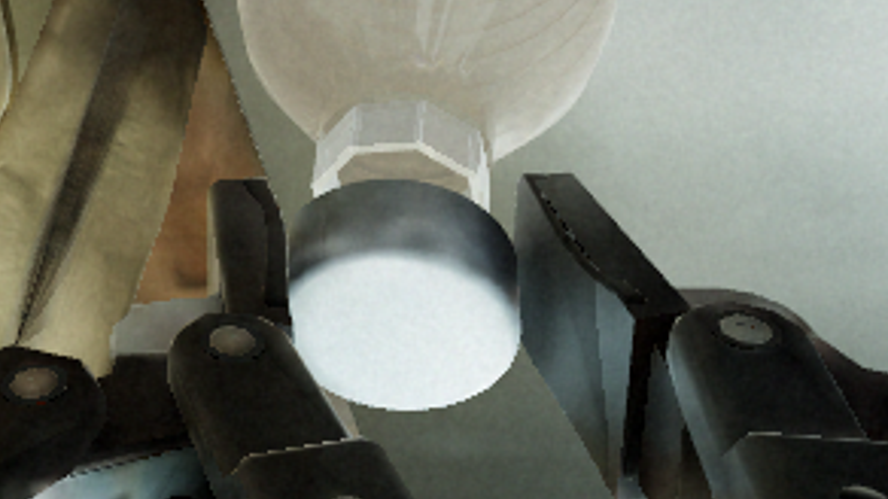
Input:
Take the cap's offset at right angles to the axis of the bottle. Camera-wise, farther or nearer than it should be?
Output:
Nearer
